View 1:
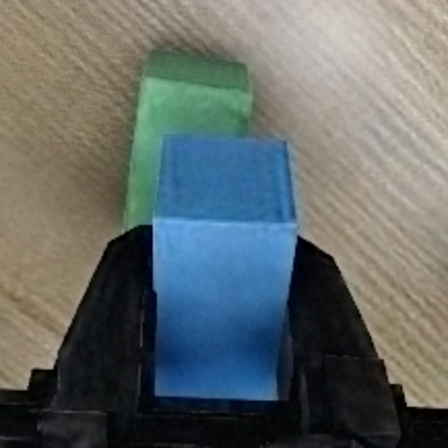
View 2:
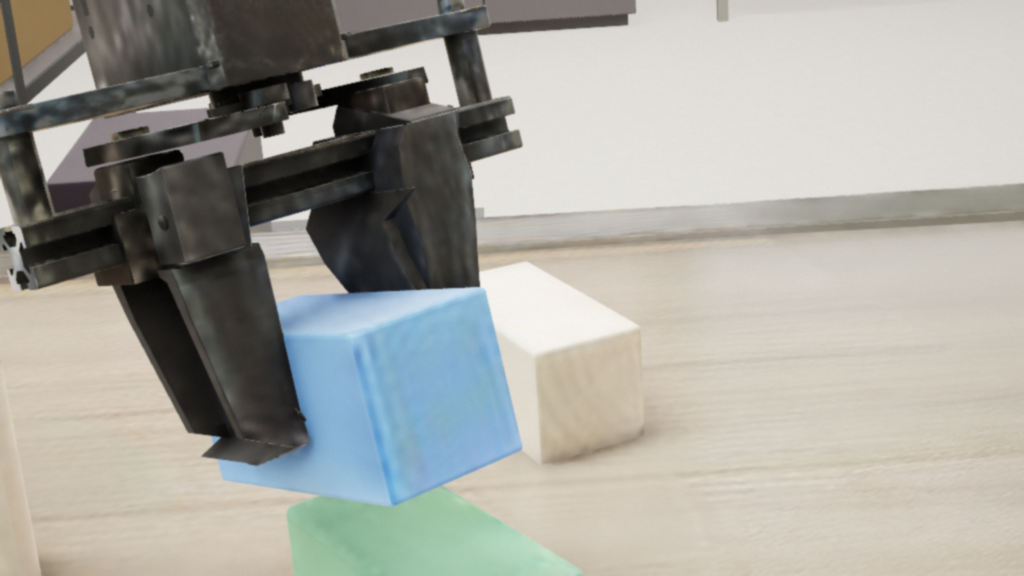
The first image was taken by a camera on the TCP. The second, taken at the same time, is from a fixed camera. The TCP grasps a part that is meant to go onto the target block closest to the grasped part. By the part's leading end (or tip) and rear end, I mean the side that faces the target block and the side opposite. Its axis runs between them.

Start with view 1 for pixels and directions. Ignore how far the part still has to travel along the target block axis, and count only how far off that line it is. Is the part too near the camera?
No

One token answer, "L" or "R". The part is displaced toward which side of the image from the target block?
R

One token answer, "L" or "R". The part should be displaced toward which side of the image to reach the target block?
L

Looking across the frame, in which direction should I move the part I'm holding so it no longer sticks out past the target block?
To the left.

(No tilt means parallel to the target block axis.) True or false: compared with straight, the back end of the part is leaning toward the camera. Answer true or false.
false

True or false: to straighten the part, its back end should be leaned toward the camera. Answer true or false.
true

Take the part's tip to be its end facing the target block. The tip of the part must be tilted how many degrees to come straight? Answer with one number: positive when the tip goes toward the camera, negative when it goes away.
-14.6°

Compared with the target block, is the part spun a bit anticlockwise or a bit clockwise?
anticlockwise

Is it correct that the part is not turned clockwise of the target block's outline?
Yes
